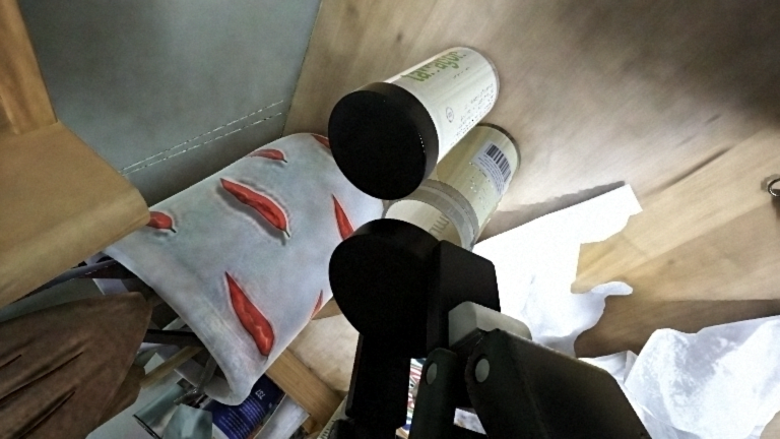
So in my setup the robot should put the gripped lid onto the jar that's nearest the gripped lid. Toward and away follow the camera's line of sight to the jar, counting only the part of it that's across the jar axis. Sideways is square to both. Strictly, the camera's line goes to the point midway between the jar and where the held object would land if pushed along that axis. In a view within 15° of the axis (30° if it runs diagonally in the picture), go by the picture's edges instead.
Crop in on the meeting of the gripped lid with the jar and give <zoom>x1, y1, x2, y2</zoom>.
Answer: <zoom>280, 80, 620, 420</zoom>
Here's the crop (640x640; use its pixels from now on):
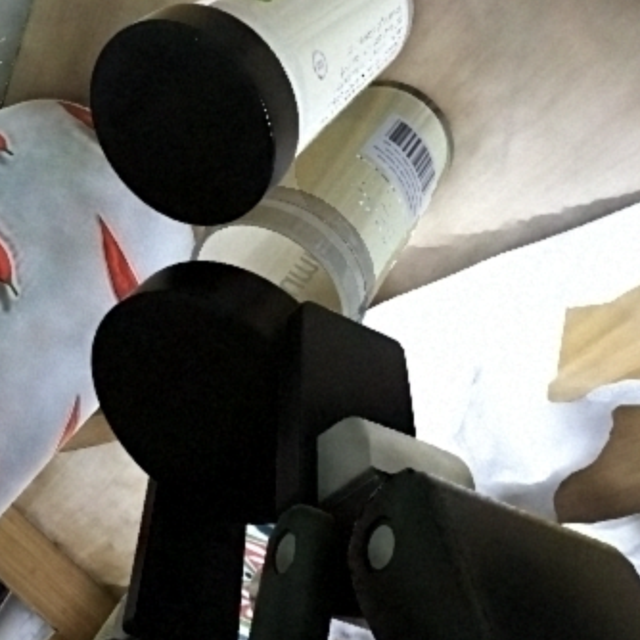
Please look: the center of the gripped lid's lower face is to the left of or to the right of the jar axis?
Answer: right
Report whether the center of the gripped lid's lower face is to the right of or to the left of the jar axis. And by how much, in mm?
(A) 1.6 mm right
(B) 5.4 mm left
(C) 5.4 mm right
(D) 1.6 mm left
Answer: C
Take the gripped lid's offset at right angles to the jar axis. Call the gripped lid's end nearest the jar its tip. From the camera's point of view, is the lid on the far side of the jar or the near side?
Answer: The near side
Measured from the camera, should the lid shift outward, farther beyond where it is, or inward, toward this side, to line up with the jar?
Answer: Outward
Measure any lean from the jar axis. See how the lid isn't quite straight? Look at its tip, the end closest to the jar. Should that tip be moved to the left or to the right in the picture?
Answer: Left
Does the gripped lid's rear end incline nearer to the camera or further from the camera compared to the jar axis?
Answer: nearer
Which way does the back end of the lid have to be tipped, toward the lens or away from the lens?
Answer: Away from the lens
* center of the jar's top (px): [264, 297]
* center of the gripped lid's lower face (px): [231, 378]
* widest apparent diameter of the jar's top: 181 px
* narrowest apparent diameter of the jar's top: 125 px
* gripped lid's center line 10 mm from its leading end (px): [206, 406]
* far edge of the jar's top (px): [229, 342]
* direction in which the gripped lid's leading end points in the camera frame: [0.51, -0.42, 0.75]
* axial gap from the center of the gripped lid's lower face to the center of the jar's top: 42.4 mm
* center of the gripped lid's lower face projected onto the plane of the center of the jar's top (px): [316, 265]
